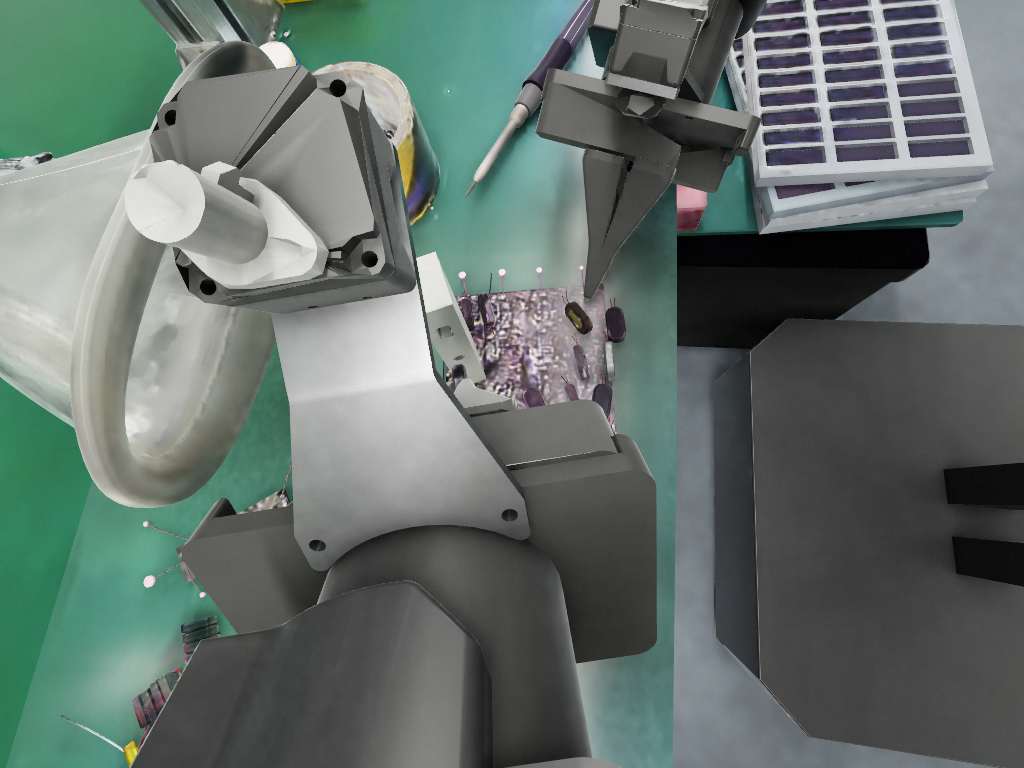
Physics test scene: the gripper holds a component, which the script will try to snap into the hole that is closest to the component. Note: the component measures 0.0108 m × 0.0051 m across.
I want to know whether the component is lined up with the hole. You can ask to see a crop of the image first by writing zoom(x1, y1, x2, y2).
zoom(400, 320, 500, 420)
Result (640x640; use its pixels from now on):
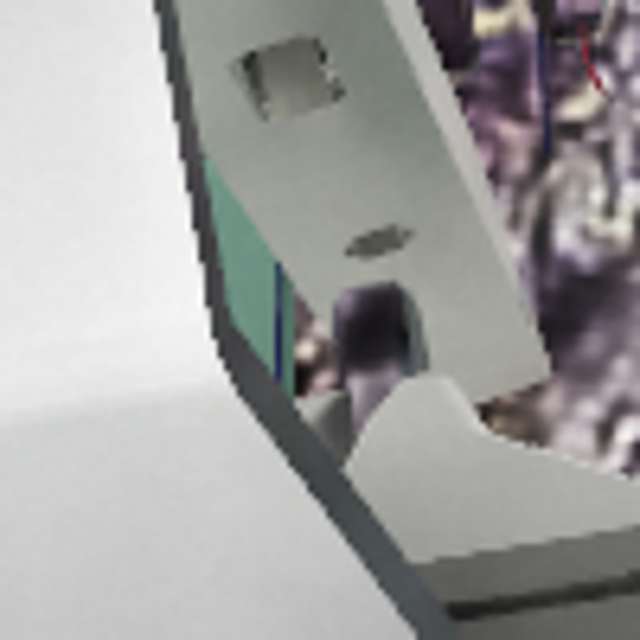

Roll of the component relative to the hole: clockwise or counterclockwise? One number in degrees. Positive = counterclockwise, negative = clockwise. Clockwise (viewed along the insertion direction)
0

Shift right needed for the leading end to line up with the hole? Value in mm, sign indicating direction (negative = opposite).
-1

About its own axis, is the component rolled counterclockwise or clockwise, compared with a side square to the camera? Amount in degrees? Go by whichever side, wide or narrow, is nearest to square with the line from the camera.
8 degrees counterclockwise

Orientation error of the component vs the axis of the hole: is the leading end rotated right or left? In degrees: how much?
10 degrees right

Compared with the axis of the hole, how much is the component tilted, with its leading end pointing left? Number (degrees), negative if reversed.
-10

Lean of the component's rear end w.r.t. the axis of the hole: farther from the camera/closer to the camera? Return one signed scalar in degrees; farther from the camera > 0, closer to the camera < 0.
1

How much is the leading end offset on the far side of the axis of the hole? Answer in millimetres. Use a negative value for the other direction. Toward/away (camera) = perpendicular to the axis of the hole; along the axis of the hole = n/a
8

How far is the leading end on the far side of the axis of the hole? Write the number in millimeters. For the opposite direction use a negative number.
8
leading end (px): (374,289)
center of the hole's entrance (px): (287,80)
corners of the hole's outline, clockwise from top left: (223,61), (313,30), (348,98), (263,127)
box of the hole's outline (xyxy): [223, 30, 348, 127]
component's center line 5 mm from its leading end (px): (383,357)
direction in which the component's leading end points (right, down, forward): [-0.15, -0.95, 0.27]
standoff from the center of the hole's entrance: 13 mm
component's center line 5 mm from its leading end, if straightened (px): (395,354)
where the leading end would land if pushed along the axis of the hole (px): (321,121)
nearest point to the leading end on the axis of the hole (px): (343,254)
